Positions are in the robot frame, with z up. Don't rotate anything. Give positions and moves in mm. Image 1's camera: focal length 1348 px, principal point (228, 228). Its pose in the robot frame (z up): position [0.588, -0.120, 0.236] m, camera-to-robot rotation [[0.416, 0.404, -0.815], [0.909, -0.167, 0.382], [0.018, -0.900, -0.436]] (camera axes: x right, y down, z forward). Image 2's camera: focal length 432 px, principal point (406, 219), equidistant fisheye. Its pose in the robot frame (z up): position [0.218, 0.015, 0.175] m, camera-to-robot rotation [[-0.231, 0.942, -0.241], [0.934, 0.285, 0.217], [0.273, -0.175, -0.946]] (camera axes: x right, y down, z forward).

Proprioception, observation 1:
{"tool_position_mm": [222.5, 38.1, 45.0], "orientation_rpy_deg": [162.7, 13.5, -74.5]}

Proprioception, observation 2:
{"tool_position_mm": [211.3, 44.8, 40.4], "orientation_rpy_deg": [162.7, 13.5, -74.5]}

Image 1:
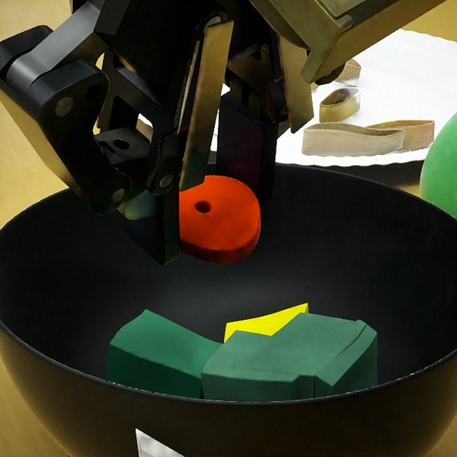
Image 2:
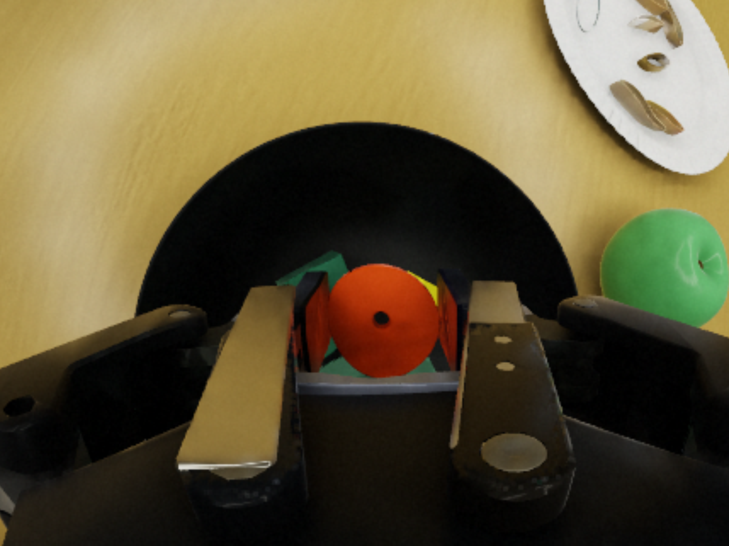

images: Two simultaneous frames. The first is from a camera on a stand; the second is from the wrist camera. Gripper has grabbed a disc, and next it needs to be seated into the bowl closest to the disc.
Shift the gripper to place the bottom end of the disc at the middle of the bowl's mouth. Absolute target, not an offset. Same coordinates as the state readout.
[225.2, 48.7, 32.8]
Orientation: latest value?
[162.7, 13.5, -74.5]
